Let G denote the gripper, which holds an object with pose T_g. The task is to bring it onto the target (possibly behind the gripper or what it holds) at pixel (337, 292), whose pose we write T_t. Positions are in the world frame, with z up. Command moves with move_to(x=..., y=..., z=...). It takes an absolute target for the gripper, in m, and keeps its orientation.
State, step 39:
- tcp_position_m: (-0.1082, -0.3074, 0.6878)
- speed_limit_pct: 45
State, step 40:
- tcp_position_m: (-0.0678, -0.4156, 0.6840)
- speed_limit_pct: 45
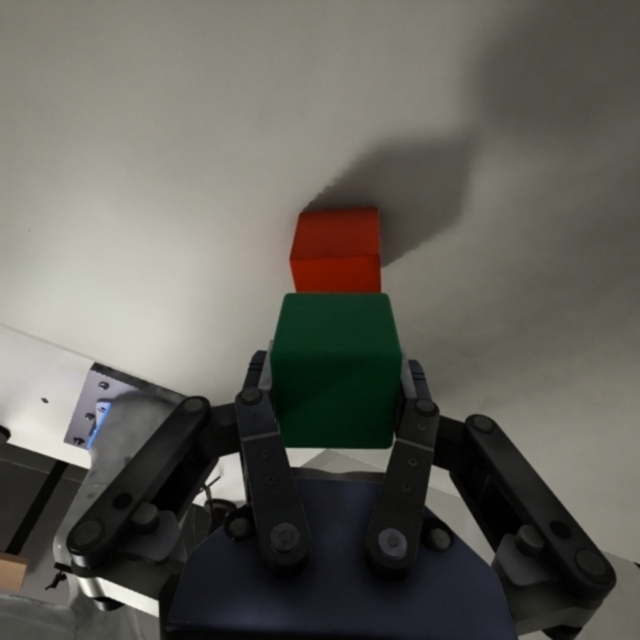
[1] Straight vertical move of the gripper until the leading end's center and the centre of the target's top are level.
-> move_to(x=-0.0678, y=-0.4156, z=0.6458)
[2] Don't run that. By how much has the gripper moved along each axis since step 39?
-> (0.0404, -0.1082, -0.0038)
